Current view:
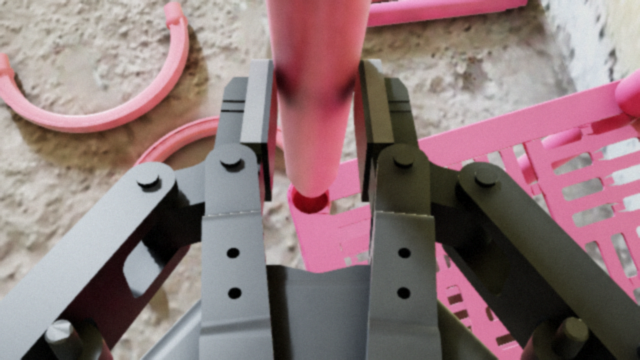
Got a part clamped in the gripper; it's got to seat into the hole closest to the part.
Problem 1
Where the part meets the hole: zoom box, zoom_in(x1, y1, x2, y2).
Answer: zoom_in(270, 120, 380, 230)
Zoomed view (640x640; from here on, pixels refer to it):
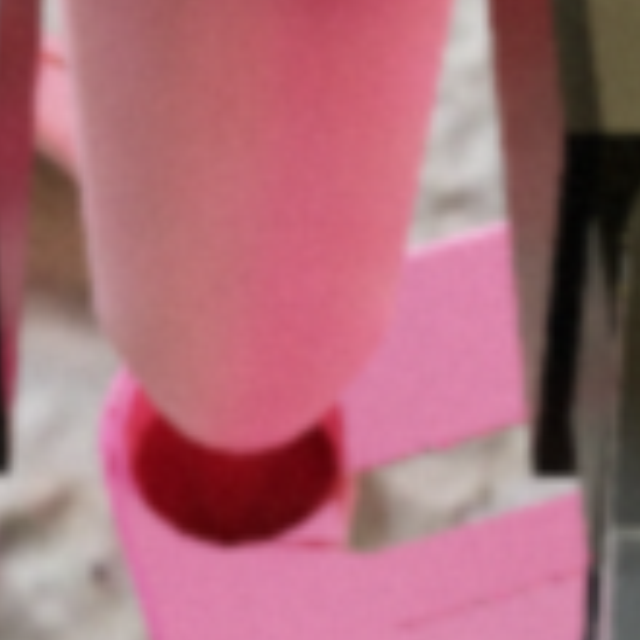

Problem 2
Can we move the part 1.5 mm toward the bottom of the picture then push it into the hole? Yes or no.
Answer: No. Swing the part's rear end 2° toward the bottom of the picture, pivoting on its lower end. Then make that move, and guide it straight in.
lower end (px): x=242, y=352
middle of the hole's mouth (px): x=234, y=438
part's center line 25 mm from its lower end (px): x=245, y=274
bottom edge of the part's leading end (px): x=242, y=452
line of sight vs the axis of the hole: 11°
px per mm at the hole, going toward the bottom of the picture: 10.1
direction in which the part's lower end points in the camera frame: [-0.02, 0.25, 0.97]
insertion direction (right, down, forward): [-0.01, 0.22, 0.98]

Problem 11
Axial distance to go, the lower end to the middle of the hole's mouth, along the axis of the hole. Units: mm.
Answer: Hard to tell when looking along the axis: probably 5 to 40 mm. A look from the side would settle it.
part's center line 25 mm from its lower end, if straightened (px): x=241, y=285
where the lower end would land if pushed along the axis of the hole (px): x=243, y=422
